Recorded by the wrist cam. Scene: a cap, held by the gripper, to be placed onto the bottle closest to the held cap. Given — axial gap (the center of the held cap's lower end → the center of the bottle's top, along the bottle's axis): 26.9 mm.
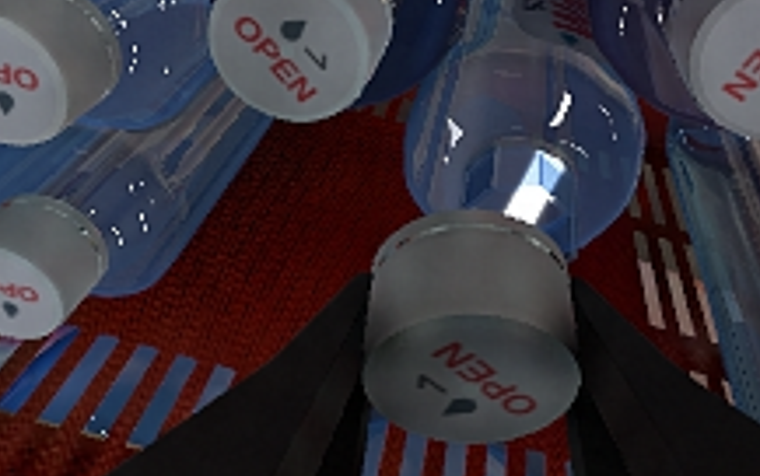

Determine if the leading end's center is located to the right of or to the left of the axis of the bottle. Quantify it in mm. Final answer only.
8.1 mm left

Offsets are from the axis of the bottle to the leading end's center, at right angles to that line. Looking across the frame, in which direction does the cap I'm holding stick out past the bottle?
To the left.

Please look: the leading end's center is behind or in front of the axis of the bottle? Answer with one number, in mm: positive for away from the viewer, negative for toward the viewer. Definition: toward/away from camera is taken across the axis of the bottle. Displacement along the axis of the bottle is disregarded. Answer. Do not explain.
-12.2

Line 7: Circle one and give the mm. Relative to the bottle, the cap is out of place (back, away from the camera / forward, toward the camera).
Forward, toward the camera, 12.2 mm

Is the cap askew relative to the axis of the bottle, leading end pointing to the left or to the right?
Left

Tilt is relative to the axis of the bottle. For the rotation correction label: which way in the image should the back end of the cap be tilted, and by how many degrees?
Left, 6°
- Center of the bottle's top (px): (517, 235)
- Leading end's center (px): (469, 278)
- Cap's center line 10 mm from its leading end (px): (470, 330)
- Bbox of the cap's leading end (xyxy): [372, 206, 566, 339]
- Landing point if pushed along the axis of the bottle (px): (481, 183)
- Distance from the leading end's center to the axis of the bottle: 14.7 mm
